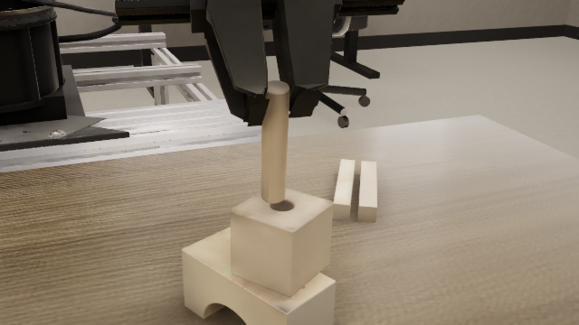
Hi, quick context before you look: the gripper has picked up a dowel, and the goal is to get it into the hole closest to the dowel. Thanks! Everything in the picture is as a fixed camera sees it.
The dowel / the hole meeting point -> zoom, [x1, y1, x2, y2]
[210, 100, 350, 240]
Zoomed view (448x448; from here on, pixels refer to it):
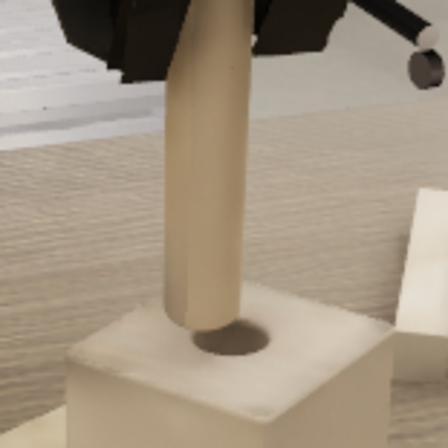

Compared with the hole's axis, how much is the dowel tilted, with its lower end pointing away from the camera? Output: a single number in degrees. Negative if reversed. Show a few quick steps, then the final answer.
If it were straight, the dowel would be seen about 64° from end-on
It's seen about 50° from end-on
Its upper end leans 64 - 50 = 14° nearer to the camera, so its lower end points further from the camera
Final answer: 14

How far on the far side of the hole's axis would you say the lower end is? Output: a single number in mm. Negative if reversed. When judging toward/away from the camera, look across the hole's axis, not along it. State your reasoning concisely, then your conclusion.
Lower end at [201, 307], hole at [230, 336]
Gap along the axis ≈ 5.6 mm
Pushed straight in, it lands at [201, 349]
Its miss has a component of 13.8 px nearer to the camera
Scale that way ≈ 3.81 px/mm
Offset = 13.8 / 3.81 = 3.6 mm
Final answer: -3.6

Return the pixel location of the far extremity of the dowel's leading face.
[202, 283]

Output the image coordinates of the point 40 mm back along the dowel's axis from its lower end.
[210, 19]

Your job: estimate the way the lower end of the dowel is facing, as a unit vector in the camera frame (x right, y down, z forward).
[-0.04, 0.80, 0.59]

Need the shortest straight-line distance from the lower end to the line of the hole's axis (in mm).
5.1 mm
